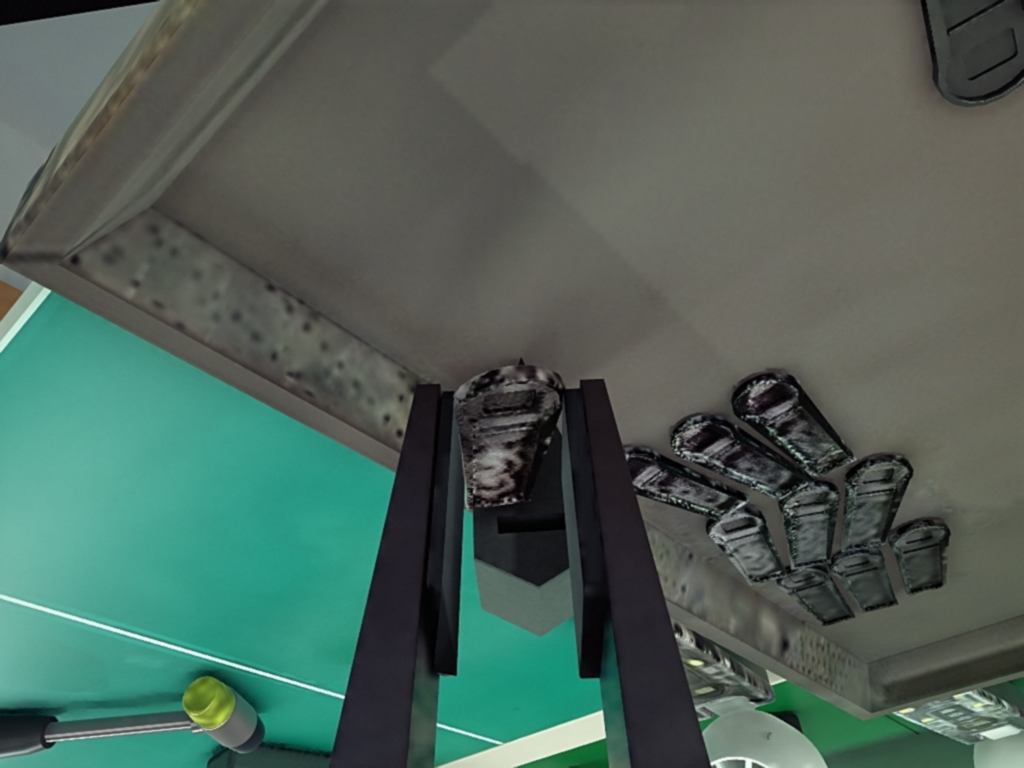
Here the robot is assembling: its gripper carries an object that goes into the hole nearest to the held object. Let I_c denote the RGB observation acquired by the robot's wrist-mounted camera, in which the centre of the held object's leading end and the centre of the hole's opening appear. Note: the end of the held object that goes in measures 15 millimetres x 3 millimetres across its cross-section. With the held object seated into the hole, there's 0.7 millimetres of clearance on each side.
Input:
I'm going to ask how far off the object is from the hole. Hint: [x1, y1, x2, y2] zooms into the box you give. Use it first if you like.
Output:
[310, 310, 660, 660]
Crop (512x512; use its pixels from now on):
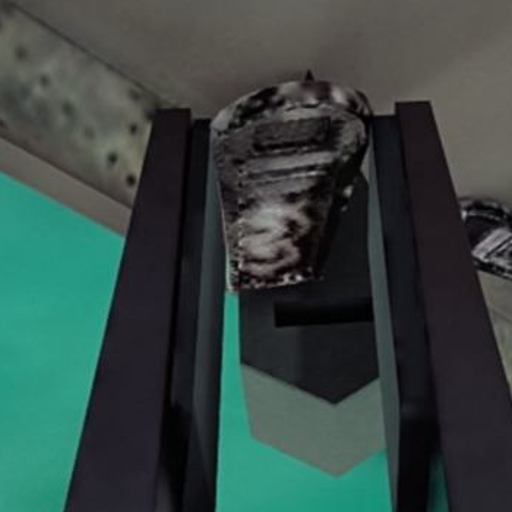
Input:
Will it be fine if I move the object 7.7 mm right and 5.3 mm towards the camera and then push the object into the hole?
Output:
No. Swing the object's rear end 5 deg left and 12 deg away from the camera, pivoting on its leading end. Turn it 8 deg clockwise, as seen from its rear end. Then make that move, and guide it straight in.
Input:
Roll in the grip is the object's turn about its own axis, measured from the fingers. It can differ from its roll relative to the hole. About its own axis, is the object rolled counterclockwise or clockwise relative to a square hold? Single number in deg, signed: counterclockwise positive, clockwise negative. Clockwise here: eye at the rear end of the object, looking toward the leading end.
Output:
9
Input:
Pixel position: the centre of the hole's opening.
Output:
(327, 311)
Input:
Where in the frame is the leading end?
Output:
(274, 277)
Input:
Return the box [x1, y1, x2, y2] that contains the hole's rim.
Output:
[273, 295, 383, 327]
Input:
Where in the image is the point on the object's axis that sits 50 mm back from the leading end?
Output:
(293, 118)
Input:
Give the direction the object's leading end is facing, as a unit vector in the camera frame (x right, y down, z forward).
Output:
[-0.06, 0.50, 0.87]
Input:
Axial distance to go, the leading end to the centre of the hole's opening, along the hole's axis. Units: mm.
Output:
2.1 mm
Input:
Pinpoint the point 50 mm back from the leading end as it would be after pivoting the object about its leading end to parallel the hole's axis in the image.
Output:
(251, 46)
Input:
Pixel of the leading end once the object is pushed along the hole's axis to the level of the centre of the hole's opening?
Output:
(275, 285)
